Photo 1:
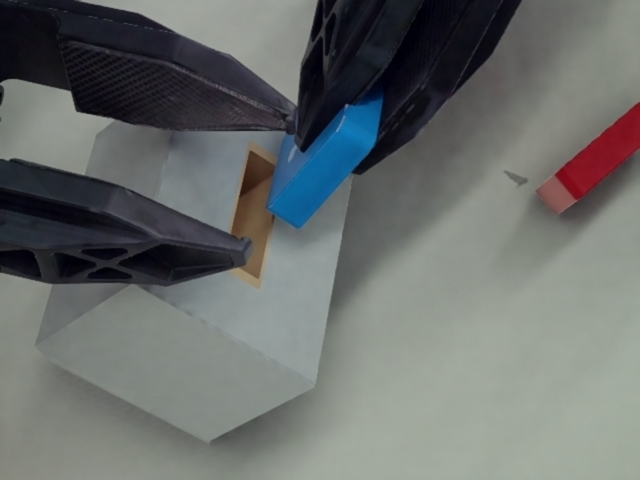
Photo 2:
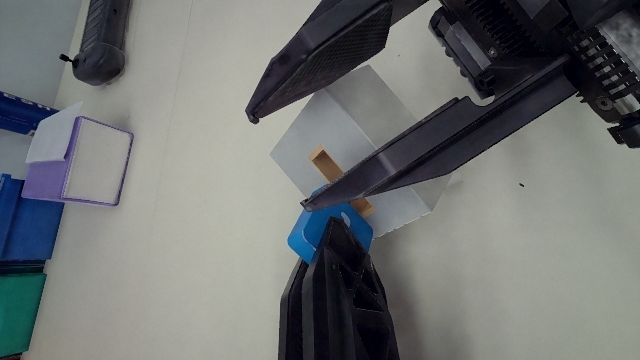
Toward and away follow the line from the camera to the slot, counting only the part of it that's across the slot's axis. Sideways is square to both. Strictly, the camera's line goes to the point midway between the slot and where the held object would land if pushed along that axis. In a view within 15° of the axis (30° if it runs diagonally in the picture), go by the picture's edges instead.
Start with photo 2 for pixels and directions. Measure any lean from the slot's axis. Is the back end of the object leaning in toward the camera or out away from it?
toward
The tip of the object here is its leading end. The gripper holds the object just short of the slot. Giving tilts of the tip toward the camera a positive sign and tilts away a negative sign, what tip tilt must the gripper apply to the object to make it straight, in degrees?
+5°
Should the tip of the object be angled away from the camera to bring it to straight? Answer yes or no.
no
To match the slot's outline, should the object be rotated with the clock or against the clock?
against
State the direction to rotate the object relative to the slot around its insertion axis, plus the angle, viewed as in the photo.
counterclockwise, 9°
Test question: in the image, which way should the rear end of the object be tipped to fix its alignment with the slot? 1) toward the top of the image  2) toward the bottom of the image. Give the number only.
1
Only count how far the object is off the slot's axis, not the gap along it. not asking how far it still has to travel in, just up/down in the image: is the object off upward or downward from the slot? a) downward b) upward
a
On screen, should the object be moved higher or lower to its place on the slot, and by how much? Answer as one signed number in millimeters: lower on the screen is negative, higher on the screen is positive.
+9.6 mm
